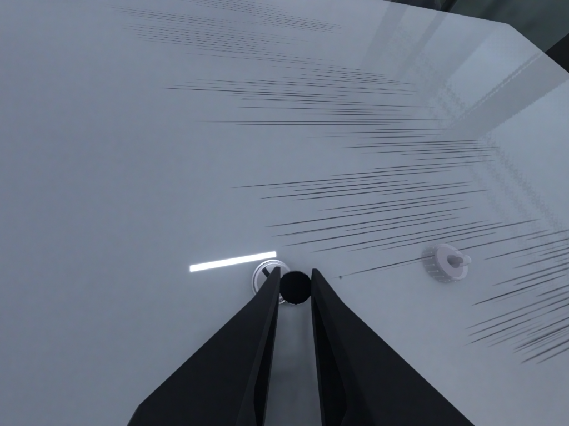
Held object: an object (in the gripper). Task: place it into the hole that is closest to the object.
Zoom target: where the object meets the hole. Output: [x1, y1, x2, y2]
[230, 220, 360, 350]
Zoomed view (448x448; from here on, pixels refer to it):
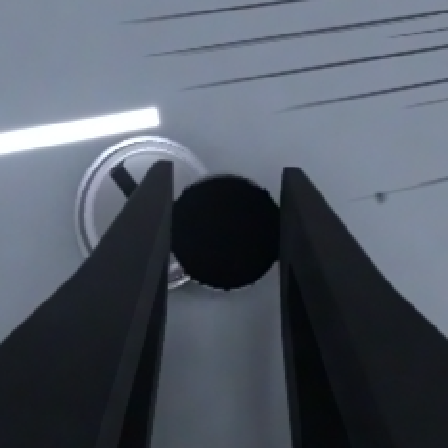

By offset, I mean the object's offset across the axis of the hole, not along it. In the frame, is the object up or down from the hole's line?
It's down from the line in the frame.

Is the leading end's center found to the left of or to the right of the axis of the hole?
Right

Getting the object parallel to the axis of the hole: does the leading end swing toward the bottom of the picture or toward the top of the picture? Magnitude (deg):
22° down

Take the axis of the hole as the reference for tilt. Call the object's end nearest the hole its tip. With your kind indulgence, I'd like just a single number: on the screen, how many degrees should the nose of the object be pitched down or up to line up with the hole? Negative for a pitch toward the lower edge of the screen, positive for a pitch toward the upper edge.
-22°
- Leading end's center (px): (225, 226)
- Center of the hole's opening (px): (151, 209)
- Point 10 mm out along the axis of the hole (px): (158, 207)
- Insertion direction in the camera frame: [-0.17, 0.39, 0.91]
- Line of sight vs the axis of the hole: 7°
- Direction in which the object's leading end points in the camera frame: [0.04, 0.03, 1.00]

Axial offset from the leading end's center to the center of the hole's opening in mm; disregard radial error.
Unclear when looking along the axis: probably 4 to 18 mm. A look from the side would help.
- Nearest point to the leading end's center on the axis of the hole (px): (159, 207)
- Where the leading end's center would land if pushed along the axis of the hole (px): (211, 227)
